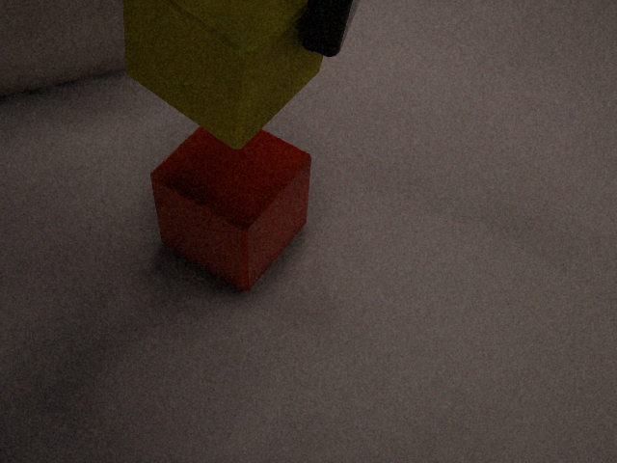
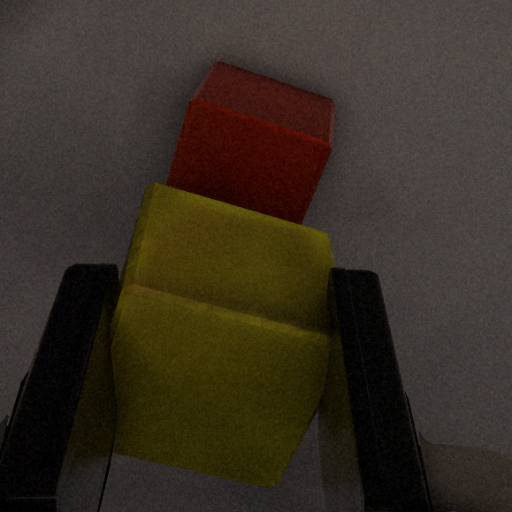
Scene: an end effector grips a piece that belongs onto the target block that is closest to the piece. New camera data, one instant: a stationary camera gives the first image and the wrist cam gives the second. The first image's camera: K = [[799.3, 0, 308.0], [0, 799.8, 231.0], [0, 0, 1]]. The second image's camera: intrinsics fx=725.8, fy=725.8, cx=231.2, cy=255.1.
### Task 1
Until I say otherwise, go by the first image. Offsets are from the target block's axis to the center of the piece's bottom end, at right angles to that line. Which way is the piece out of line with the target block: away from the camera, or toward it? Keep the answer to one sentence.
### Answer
It is out of line toward the camera.
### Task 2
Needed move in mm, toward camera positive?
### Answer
-2.1 mm
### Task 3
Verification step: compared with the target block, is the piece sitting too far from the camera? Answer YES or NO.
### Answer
NO
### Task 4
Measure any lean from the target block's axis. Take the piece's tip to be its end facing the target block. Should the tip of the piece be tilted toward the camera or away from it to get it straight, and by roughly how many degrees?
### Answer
Toward the camera, 6°
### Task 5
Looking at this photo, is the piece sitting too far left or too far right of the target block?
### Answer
It's sitting too far left.
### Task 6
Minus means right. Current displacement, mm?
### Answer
0.7 mm
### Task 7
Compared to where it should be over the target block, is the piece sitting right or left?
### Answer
left
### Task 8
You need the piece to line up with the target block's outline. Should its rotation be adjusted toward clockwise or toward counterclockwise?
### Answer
It should be adjusted toward counterclockwise.
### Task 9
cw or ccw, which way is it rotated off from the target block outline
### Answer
cw
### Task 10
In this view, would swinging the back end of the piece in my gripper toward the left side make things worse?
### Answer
No
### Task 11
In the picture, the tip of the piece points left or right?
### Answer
left
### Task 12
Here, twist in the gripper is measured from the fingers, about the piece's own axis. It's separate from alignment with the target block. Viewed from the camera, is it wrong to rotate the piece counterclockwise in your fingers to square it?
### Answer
No
